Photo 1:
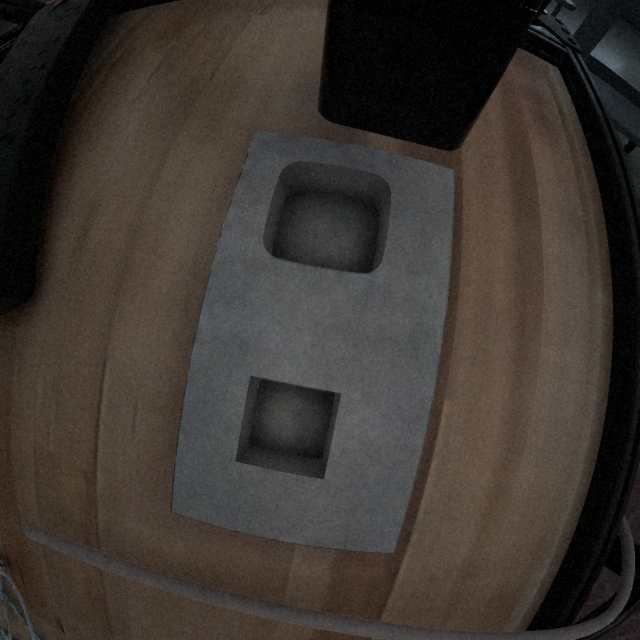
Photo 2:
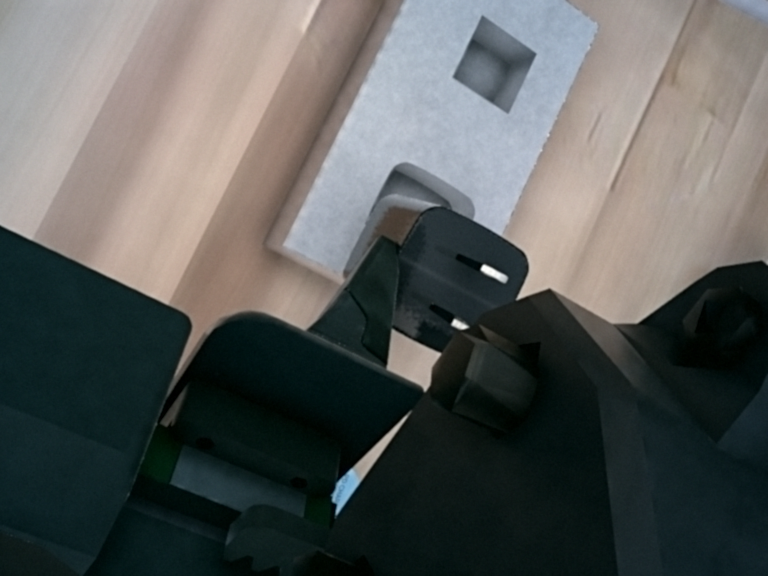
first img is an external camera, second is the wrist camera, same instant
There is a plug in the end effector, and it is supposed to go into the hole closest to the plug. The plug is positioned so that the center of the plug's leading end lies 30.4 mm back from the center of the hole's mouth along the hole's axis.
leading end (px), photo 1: (392, 99)
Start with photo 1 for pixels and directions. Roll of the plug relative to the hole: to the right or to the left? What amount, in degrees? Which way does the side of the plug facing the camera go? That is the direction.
0°
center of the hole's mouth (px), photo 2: (419, 224)
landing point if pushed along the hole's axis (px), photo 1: (371, 171)
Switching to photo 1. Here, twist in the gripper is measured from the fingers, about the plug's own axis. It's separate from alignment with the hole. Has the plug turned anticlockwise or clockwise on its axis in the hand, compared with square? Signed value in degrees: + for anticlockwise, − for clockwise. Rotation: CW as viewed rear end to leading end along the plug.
1
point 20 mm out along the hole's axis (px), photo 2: (445, 223)
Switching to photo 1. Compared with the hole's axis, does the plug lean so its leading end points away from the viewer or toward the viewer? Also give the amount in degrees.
toward, 9°
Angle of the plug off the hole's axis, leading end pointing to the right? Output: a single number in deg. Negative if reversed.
-1
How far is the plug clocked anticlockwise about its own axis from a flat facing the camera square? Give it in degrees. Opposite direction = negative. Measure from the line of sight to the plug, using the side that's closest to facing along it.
7
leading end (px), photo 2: (407, 260)
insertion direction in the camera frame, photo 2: [-0.34, -0.07, 0.94]
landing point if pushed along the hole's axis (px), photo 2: (372, 257)
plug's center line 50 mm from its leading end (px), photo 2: (473, 297)
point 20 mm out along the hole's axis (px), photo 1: (334, 172)
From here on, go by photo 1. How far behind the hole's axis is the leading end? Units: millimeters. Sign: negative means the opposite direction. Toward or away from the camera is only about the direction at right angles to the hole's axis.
17.1
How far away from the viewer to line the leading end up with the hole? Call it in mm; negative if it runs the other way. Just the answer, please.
-17.1
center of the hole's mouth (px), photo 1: (329, 212)
